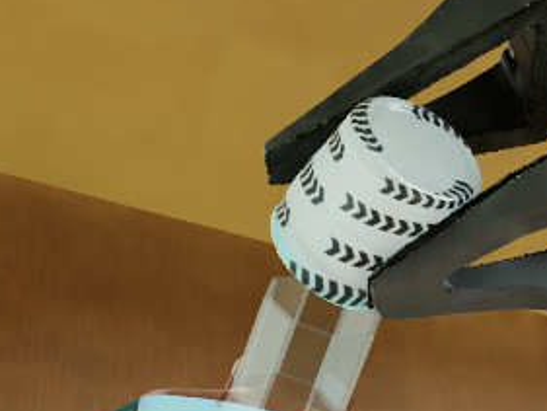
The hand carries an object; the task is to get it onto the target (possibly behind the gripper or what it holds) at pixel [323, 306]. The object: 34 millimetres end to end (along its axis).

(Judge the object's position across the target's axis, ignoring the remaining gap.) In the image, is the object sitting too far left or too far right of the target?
Left
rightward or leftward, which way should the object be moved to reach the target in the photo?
rightward
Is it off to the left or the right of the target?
left
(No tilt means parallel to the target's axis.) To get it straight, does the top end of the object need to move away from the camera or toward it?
Away
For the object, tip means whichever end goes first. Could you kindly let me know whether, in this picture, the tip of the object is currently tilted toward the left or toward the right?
The tip is tilted toward the left.
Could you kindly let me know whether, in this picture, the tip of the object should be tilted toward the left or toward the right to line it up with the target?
The tip should be tilted toward the right.
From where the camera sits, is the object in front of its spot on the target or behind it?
behind
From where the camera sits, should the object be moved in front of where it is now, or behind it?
in front
